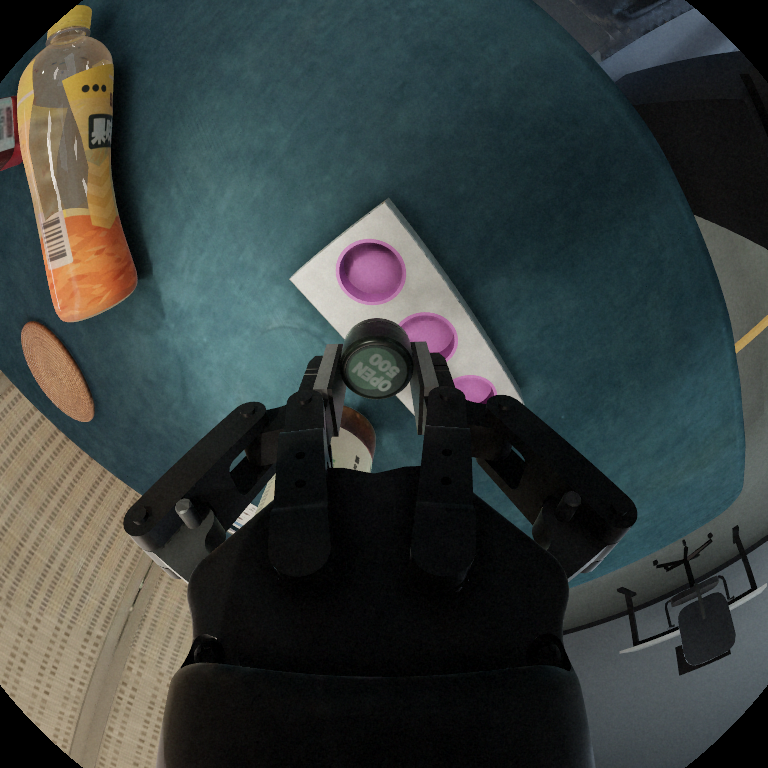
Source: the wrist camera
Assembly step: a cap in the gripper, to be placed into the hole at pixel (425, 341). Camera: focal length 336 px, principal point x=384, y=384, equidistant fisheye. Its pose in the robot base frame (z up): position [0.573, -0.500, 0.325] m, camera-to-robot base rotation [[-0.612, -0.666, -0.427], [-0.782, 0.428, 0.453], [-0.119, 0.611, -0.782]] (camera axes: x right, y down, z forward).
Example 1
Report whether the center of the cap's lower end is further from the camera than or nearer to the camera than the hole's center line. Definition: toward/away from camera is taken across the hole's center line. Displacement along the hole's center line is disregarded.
nearer
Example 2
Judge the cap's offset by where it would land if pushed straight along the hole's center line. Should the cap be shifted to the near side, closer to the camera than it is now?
No
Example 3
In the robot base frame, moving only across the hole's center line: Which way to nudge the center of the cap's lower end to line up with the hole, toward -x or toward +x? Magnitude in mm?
27 mm -x
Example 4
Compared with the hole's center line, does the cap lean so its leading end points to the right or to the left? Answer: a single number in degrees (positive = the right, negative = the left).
-7
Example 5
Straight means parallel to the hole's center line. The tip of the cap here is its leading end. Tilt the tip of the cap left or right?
Right
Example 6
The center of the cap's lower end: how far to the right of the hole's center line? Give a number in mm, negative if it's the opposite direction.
-23
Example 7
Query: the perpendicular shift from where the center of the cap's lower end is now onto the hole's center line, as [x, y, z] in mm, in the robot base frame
[-26.9, -6.6, 0.0]
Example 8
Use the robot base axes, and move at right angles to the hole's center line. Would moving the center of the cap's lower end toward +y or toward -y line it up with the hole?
-y
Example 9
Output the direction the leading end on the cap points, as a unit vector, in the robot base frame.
[0.04, 0.13, -0.99]
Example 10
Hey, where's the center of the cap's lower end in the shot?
x=377, y=348
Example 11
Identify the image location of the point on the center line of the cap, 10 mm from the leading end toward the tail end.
x=376, y=360
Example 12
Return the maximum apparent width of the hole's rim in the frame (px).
58
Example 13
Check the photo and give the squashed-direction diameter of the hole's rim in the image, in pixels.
50
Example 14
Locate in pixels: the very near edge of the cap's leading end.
x=379, y=317
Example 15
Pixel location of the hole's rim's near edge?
x=429, y=315
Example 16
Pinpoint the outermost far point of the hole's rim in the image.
x=421, y=365
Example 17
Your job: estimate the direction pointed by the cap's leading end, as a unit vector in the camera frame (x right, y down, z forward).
[-0.01, -0.58, 0.82]
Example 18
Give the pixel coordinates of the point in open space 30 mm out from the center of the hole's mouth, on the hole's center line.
x=424, y=373
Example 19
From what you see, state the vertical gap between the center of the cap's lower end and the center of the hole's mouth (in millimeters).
38
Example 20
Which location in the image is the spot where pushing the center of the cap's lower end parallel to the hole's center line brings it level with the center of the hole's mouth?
x=386, y=311
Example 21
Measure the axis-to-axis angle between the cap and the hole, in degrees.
8
